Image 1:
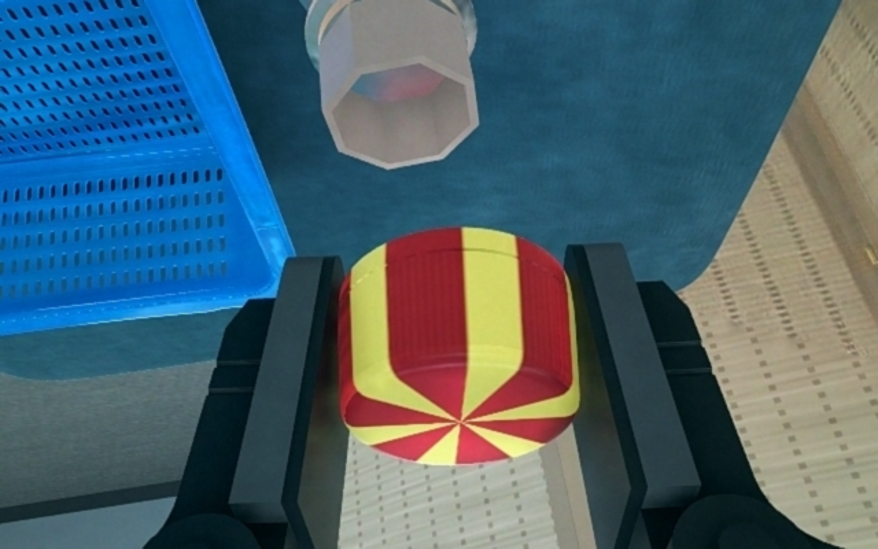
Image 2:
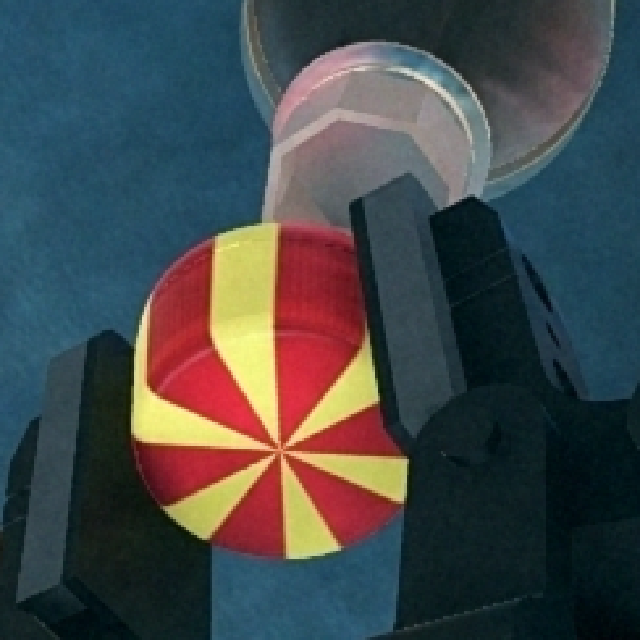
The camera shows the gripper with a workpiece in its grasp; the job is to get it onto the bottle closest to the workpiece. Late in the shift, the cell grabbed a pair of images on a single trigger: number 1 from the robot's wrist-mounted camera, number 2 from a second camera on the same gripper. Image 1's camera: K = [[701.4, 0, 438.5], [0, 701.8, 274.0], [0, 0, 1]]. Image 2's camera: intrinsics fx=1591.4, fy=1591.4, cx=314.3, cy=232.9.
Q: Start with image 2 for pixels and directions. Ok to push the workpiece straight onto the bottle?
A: Not yet. Swing the workpiece's tail end 10 deg left, pivoting on its leading end. Move the workpiece 2.2 mm right and 2.8 mm closer to the camera. Then push it straight on.
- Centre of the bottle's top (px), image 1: [403, 117]
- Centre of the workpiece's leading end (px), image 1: [454, 302]
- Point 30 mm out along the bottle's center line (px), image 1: [424, 275]
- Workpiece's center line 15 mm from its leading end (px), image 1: [459, 400]
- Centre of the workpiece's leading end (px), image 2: [285, 350]
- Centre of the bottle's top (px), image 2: [360, 204]
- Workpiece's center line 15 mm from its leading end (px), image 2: [281, 432]
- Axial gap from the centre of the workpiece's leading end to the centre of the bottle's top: 35.1 mm
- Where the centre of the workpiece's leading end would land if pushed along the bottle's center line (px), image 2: [336, 217]
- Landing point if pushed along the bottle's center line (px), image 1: [424, 114]
